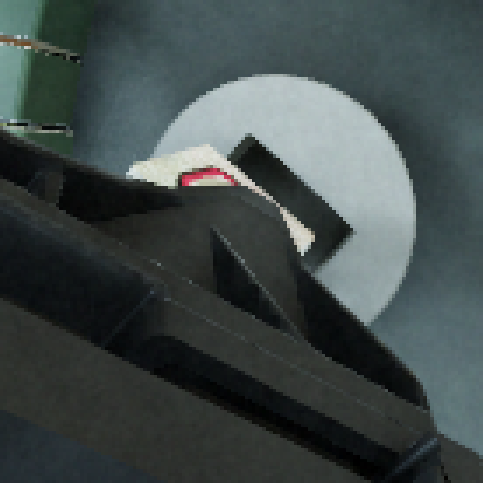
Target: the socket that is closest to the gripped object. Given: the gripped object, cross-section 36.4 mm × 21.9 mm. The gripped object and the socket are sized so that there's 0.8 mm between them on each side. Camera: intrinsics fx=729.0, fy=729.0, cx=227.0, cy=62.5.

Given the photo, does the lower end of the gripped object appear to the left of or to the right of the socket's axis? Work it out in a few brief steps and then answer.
Leading end at (238, 220), socket at (273, 212)
Gap along the axis ≈ 6.6 mm
Pushed straight in, it lands at (243, 218)
Its miss has a component of 29.6 px to the left
Scale that way ≈ 3.73 px/mm
Offset = 29.6 / 3.73 = 7.9 mm
Answer: left
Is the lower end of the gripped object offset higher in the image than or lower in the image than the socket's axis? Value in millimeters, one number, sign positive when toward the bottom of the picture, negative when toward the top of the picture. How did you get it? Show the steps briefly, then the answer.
Leading end at (238, 220), socket at (273, 212)
Gap along the axis ≈ 6.6 mm
Pushed straight in, it lands at (243, 218)
Its miss has a component of 6.1 px toward the bottom of the picture
Scale that way ≈ 3.84 px/mm
Offset = 6.1 / 3.84 = 1.6 mm
Answer: 1.6
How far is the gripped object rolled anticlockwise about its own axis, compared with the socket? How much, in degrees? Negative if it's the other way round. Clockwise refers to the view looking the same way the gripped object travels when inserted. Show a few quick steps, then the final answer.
Across its leading end, its midline runs from (188, 175) to (293, 268)
Matched to the socket, that would run from (190, 170) to (290, 272)
So it's rolled about 5° anticlockwise
Answer: 5
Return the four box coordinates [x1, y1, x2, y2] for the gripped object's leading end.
[168, 144, 316, 299]
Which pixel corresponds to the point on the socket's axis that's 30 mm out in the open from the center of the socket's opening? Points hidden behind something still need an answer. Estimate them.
(255, 222)
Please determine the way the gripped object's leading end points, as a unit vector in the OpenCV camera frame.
[0.43, -0.02, 0.90]
